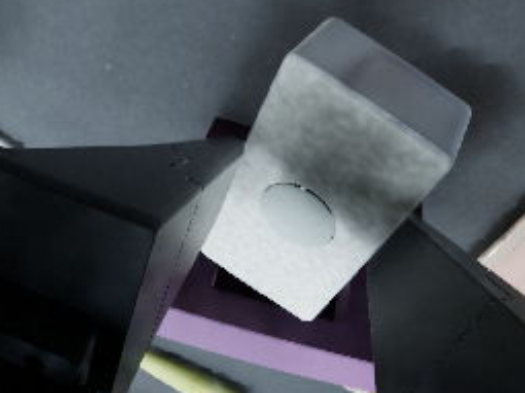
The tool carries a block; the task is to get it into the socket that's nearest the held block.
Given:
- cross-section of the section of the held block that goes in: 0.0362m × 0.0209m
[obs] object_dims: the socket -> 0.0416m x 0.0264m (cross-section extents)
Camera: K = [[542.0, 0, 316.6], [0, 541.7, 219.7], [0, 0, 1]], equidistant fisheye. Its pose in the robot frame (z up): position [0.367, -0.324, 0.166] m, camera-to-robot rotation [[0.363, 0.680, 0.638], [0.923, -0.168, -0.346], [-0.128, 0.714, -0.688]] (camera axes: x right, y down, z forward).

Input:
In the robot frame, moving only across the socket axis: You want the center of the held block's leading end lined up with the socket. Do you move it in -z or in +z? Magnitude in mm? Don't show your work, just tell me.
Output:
7.7 mm -z
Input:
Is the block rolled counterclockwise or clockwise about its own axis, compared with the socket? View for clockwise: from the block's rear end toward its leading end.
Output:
Clockwise
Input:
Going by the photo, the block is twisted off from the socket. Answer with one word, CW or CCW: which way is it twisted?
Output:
CW
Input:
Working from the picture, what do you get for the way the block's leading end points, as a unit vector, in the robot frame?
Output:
[0.70, -0.71, -0.07]
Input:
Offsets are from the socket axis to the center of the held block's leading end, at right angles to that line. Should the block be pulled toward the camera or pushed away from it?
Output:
pushed
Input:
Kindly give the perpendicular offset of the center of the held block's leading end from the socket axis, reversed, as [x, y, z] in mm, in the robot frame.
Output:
[4.0, 5.2, -7.7]
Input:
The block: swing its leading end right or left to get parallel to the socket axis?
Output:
Right
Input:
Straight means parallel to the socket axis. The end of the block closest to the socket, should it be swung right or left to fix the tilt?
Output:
It should be swung right.
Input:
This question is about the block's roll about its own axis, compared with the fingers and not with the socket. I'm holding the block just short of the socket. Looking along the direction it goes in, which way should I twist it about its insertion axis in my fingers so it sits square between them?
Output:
Counterclockwise
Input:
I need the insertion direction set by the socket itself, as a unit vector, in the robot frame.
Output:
[0.79, -0.62, 0.00]
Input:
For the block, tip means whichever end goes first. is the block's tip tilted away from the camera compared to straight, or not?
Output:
yes
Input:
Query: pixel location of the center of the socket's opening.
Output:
(286, 272)
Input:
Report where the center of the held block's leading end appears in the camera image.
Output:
(269, 262)
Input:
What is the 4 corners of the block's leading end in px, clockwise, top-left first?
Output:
(235, 205), (336, 272), (306, 324), (198, 251)
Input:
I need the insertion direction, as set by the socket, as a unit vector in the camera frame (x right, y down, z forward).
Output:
[-0.28, 0.64, 0.72]
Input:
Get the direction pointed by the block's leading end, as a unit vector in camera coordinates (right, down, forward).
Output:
[-0.39, 0.55, 0.74]
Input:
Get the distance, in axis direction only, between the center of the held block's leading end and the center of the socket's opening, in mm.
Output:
12.1
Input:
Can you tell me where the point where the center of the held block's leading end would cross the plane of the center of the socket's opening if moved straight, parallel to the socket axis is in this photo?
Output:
(260, 286)
